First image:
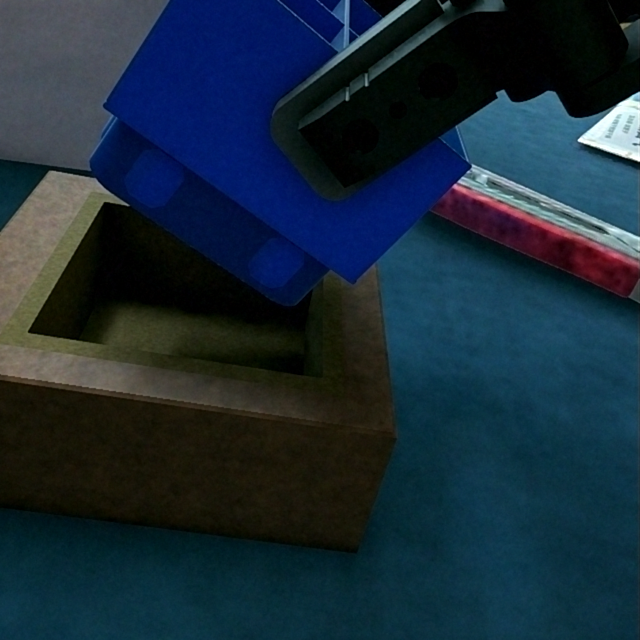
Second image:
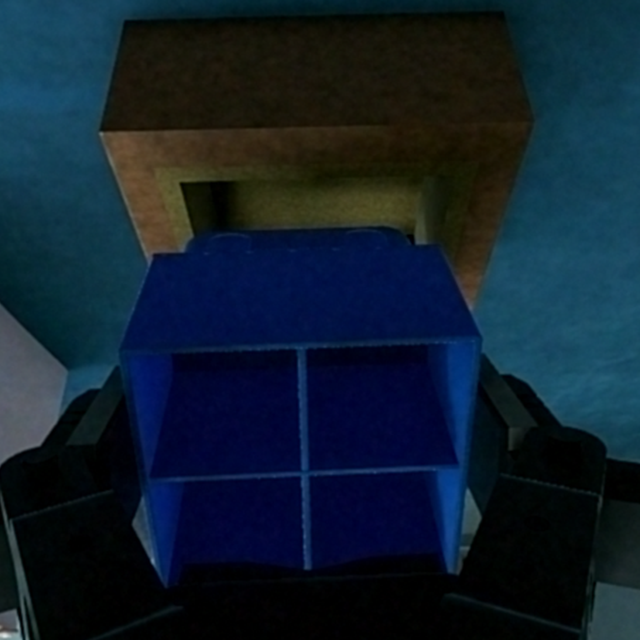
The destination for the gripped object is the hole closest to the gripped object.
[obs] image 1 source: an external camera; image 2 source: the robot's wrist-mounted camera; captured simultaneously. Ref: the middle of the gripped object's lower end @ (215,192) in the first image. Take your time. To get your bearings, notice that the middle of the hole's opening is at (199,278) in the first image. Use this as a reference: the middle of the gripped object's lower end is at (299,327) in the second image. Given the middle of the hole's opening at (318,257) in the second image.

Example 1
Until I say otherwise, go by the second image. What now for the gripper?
Tilt the gripped object's tail end 28 degrees away from the camera, pivoting on its leading end. Move the gripped object 5 mm right. Then guide it straight in.

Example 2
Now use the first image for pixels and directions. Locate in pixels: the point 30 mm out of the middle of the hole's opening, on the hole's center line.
(211,176)

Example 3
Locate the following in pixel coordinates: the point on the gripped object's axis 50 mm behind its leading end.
(340,35)

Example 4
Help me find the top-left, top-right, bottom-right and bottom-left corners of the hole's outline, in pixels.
(104,201), (323,239), (322,378), (26,332)

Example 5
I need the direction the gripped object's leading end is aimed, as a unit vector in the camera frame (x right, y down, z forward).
[-0.63, 0.61, 0.48]

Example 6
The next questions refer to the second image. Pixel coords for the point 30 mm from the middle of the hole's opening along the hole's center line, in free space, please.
(321,352)

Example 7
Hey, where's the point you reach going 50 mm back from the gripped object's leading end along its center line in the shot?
(305,464)

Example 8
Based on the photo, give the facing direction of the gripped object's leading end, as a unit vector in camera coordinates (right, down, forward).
[-0.05, -0.44, 0.90]

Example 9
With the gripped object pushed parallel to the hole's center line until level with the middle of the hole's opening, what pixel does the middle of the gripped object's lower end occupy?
(299,255)

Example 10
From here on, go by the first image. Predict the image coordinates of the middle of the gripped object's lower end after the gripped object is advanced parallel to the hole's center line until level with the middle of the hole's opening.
(206,268)
